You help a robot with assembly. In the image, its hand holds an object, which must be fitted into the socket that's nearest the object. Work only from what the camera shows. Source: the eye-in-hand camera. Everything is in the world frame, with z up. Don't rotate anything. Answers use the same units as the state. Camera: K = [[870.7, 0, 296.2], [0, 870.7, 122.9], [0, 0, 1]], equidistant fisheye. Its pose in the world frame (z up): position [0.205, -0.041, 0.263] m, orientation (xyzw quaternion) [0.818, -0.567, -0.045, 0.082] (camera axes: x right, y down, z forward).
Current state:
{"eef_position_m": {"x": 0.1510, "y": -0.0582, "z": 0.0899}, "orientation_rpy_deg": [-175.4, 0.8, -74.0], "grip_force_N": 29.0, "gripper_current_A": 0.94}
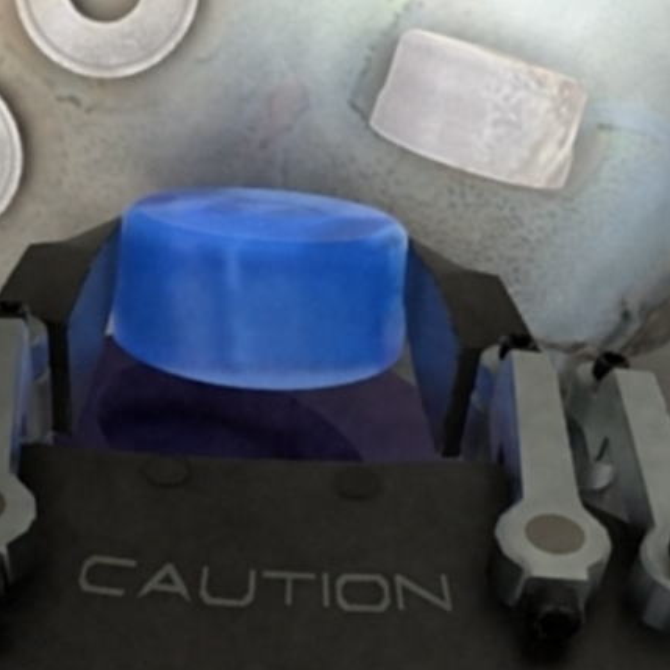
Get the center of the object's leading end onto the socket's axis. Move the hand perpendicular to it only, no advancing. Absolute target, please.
{"x": 0.1510, "y": -0.0621, "z": 0.0924}
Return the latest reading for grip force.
29.0 N
